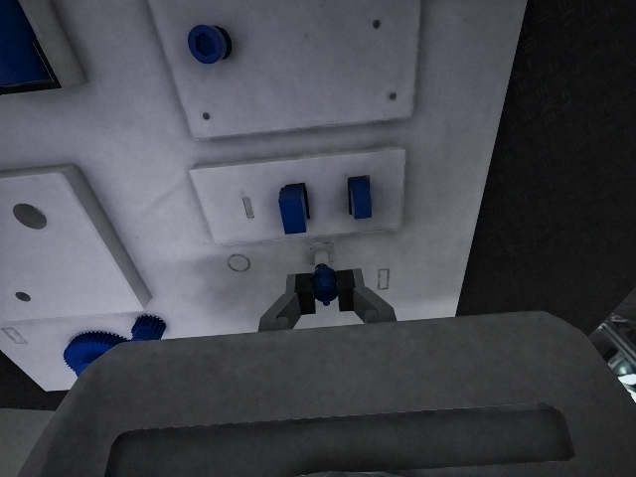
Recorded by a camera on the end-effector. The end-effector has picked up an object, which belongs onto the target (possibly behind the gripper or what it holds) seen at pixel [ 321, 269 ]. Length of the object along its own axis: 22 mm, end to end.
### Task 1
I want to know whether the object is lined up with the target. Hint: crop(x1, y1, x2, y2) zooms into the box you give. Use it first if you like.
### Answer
crop(270, 230, 370, 330)
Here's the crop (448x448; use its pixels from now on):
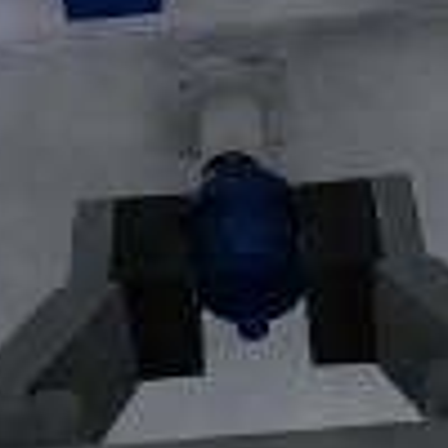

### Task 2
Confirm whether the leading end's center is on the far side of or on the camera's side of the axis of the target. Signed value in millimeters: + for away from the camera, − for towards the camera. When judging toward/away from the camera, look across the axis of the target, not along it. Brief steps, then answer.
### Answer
Leading end at (245, 207), target at (232, 177)
Gap along the axis ≈ 11.5 mm
Pushed straight on, it lands at (243, 152)
Its miss has a component of 24.1 px towards the camera
Scale that way ≈ 5.49 px/mm
Offset = 24.1 / 5.49 = 4.4 mm
Answer: -4.4

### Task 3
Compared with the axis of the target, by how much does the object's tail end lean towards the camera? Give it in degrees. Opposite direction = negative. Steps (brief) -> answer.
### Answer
If it were straight, the object would be seen about 41° from end-on
It's seen about 43° from end-on
Its tail end leans 43 - 41 = 2° away from the camera, so its leading end points towards the camera
Answer: -2

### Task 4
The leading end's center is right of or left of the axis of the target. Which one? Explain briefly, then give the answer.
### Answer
Leading end at (245, 207), target at (232, 177)
Gap along the axis ≈ 11.5 mm
Pushed straight on, it lands at (243, 152)
Its miss has a component of 11.9 px right
Scale that way ≈ 7.17 px/mm
Offset = 11.9 / 7.17 = 1.7 mm
Answer: Right
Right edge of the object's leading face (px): (301, 204)
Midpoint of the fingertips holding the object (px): (246, 217)
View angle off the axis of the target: 40°
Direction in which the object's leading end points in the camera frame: [-0.02, -0.58, 0.81]
